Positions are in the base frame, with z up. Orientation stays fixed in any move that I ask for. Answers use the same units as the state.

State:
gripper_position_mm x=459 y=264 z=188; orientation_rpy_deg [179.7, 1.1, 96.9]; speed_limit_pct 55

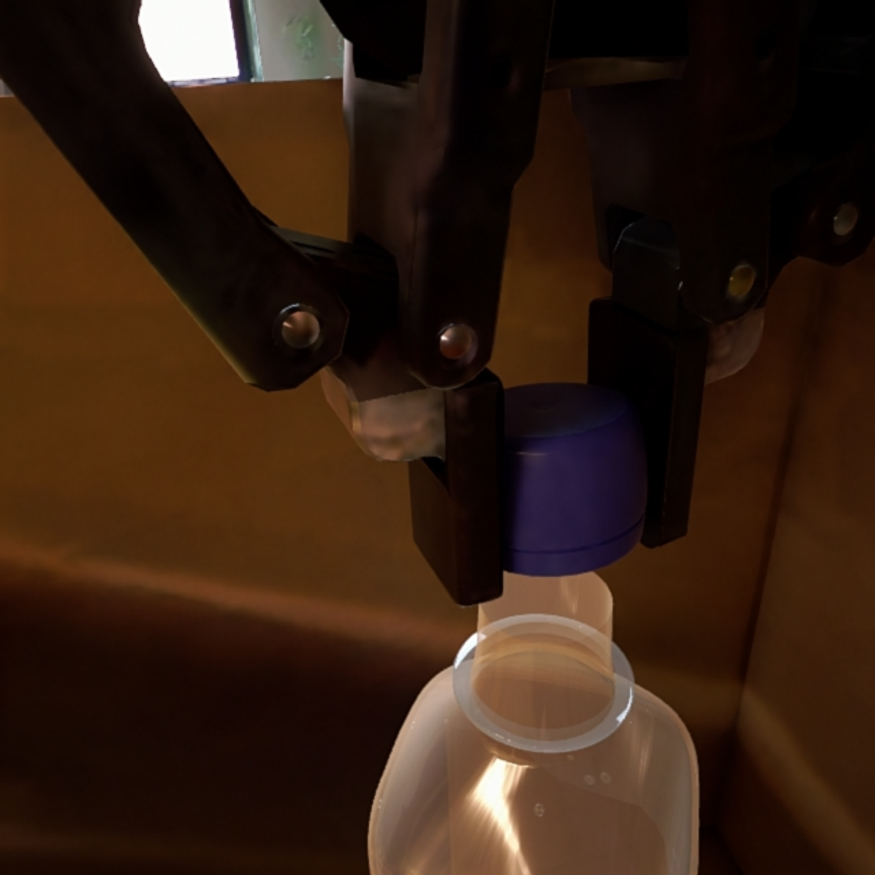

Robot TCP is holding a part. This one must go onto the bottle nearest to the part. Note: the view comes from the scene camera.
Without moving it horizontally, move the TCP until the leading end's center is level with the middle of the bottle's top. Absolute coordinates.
x=459 y=264 z=174
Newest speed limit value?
55%
